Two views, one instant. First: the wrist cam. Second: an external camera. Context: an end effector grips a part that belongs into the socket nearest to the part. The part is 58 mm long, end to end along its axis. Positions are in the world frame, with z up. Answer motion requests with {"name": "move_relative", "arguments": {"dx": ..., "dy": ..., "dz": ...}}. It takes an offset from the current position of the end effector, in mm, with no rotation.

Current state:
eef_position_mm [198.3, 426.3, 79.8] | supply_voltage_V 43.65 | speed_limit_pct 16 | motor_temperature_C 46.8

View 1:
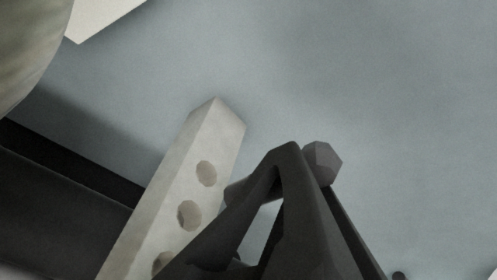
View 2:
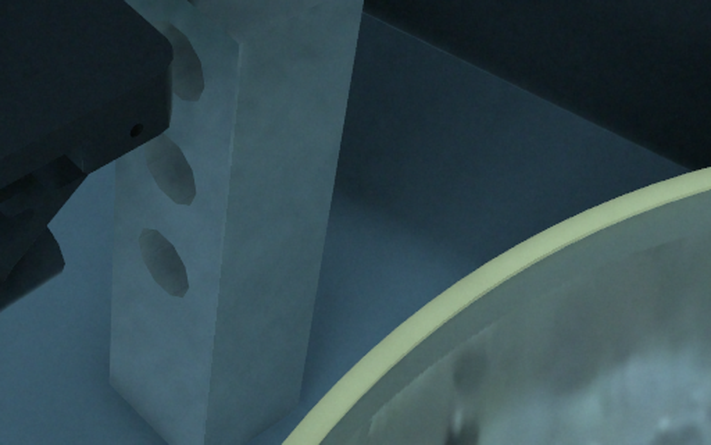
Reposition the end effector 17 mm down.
{"name": "move_relative", "arguments": {"dx": 0.0, "dy": 0.0, "dz": -17.0}}
